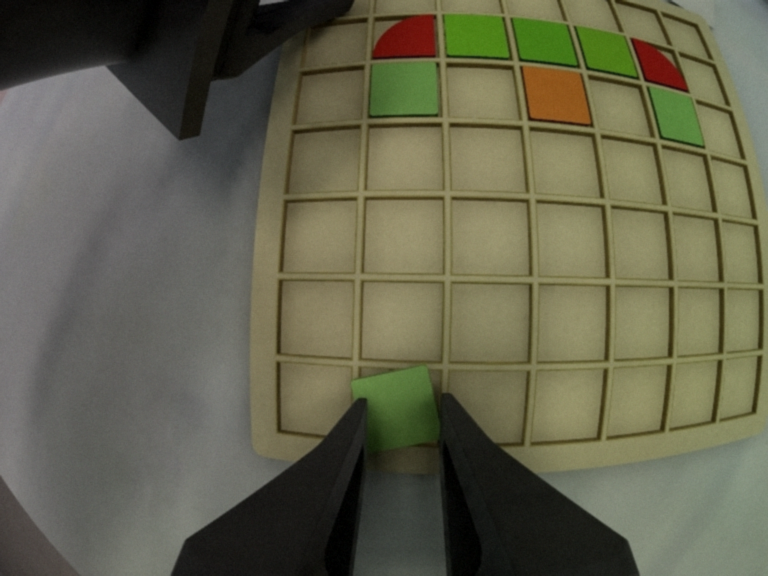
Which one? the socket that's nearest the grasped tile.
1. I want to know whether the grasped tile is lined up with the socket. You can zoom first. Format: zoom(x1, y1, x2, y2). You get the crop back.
zoom(340, 340, 490, 490)
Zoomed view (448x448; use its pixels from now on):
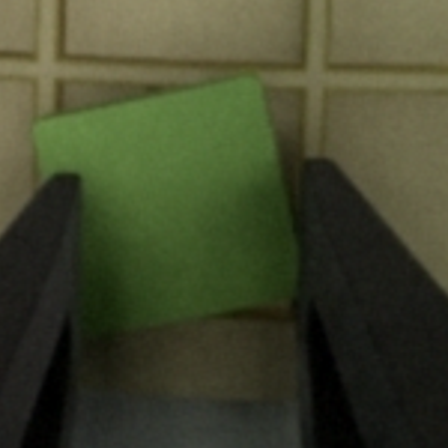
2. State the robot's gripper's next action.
Roll the grasped tile 15° clockwise, as seen from its back end. Then slide it straight in.
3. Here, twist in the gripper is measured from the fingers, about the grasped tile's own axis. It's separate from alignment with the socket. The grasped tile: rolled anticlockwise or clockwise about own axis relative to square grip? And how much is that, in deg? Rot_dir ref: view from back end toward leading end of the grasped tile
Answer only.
Anticlockwise, 14°
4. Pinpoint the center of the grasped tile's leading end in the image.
[171, 202]
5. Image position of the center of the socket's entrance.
[175, 203]
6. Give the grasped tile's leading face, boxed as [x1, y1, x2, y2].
[35, 67, 307, 326]
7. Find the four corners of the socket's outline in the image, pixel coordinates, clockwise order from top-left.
[57, 82], [302, 91], [291, 317], [53, 303]
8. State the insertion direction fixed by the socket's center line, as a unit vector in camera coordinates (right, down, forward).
[0.12, 0.07, 0.99]
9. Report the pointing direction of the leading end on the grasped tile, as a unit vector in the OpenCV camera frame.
[0.11, 0.09, 0.99]
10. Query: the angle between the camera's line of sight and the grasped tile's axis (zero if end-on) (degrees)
14°
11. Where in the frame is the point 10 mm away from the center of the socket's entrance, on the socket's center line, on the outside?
[167, 227]
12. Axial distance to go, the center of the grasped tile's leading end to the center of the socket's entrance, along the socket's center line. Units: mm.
0.9 mm
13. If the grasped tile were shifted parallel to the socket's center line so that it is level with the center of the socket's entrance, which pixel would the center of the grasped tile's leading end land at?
[172, 200]
